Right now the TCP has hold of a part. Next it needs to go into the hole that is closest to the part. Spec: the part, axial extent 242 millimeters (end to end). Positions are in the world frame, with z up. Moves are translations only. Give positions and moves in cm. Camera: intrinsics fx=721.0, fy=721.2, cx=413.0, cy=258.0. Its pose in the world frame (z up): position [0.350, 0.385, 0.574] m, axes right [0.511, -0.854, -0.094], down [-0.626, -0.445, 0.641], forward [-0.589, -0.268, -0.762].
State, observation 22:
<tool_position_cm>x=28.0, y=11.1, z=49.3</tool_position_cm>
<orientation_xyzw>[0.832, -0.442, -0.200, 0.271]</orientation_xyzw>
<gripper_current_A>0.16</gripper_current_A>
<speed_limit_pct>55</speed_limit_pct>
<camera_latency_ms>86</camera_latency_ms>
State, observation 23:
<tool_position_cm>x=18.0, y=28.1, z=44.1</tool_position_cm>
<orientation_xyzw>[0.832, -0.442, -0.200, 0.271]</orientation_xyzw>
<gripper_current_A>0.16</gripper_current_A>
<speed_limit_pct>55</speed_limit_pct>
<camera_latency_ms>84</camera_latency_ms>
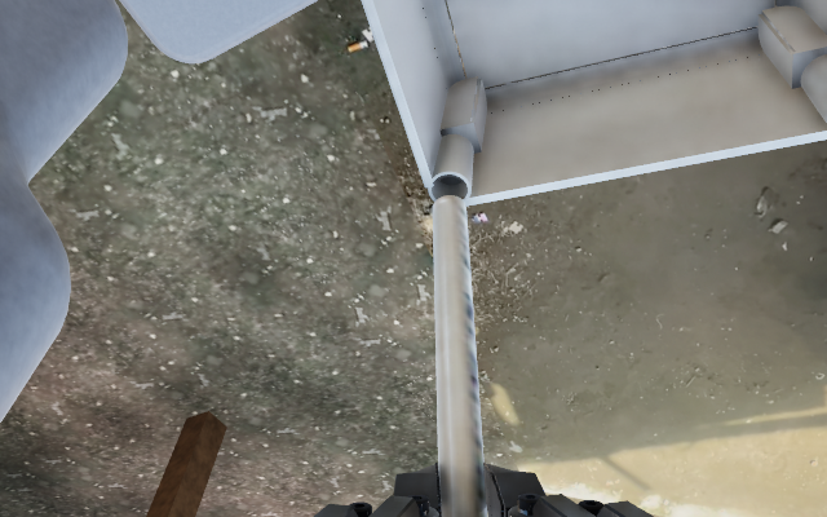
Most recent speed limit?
55%
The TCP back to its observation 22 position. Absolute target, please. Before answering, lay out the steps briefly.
Now at x=18.0, y=28.1, z=44.1
Move by x=10.0, y=-17.0, z=5.2
x: 18.0 + 10.0 = 28.0
y: 28.1 - 17.0 = 11.1
z: 44.1 + 5.2 = 49.3
Final answer: x=28.0, y=11.1, z=49.3
